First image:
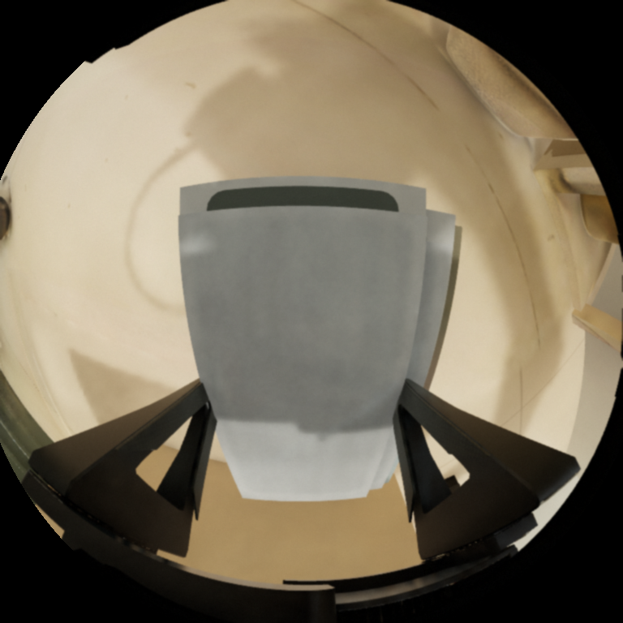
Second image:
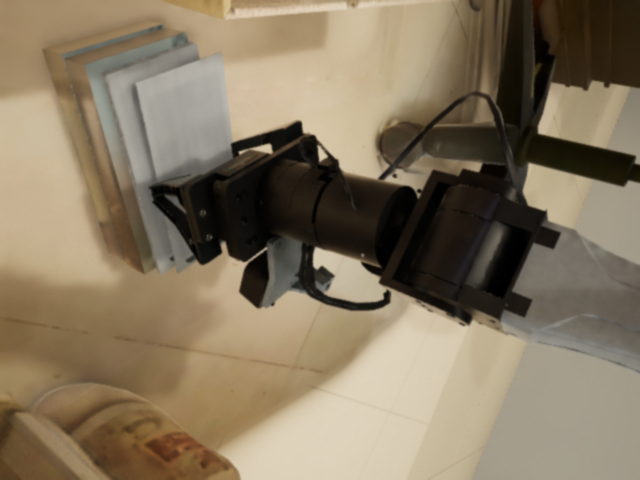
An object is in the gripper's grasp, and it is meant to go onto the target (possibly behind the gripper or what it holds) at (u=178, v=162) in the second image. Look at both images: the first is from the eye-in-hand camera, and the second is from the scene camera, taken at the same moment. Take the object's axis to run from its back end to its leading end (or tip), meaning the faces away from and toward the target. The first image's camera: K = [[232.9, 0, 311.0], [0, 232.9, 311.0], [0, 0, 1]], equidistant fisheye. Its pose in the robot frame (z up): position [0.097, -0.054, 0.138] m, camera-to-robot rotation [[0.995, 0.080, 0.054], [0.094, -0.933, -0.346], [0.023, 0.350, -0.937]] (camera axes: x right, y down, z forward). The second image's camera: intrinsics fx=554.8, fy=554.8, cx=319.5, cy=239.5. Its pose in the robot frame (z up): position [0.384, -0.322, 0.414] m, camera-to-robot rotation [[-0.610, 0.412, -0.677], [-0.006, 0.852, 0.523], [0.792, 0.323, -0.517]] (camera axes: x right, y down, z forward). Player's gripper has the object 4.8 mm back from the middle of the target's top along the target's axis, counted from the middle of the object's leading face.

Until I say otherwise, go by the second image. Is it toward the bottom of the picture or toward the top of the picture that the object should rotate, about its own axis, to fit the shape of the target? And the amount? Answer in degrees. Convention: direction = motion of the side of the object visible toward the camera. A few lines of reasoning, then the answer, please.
Across its leading end, its midline runs from (180, 66) to (211, 251)
Matched to the target, that would run from (179, 66) to (212, 250)
So it's rolled about 1° toward the top of the picture
Answer: 1° down
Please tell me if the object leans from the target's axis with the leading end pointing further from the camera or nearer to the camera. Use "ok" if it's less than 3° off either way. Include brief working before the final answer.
If it were straight, the object would be seen about 45° from end-on
It's seen about 46° from end-on
Its back end leans 46 - 45 = 1° further from the camera, so its leading end points nearer to the camera
Answer: ok
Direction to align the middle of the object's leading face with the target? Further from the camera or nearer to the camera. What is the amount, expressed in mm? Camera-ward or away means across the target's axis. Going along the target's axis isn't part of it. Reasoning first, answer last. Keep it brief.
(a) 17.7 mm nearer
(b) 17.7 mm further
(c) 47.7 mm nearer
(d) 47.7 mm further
The second image: leading end at (197, 169), target at (178, 162)
The first image: leading end at (302, 411), target at (333, 419)
Let g be the gap along the axis, d the offset away from the second image's camera, and s the offset downward in the second image
s ≈ -0.8 mm
In the second image it looks 16.2 mm out along the axis: 0.68 g + 0.73 d = 16.2
In the first image it looks -5.1 mm out along the axis: 0.74 g - 0.51 d - 0.45 s = -5.1
Solving: g = 4.8 mm, d = 17.7 mm
Answer: a
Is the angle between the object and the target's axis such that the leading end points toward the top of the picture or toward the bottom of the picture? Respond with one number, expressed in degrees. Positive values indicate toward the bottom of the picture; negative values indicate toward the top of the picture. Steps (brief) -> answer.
Leading end at (197, 169)
10 mm back along its center line: (205, 172)
If it were straight, that would be at (205, 172)
The difference has a component of 0.4 px toward the bottom of the picture
At about 1.19 px/mm, that's 0.4 / 1.19 = 0.3 mm
Its back end leans asin(0.3 / 10) = 2° that way, so its leading end points toward the top of the picture
Answer: -2
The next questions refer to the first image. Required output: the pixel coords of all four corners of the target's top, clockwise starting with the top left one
(216, 219), (454, 226), (382, 489), (267, 494)
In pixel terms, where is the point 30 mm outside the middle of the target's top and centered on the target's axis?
(340, 473)
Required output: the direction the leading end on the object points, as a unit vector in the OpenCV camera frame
[-0.03, -0.32, 0.95]
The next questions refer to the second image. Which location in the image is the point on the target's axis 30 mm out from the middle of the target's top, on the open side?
(203, 172)
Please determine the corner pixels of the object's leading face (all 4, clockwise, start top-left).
(135, 82), (220, 51), (242, 230), (177, 273)
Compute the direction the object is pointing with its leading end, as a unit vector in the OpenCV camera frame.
[-0.79, -0.36, 0.50]
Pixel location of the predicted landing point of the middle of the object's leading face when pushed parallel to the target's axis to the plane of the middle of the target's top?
(193, 167)
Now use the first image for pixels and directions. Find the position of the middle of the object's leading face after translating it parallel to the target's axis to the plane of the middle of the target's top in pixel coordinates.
(303, 403)
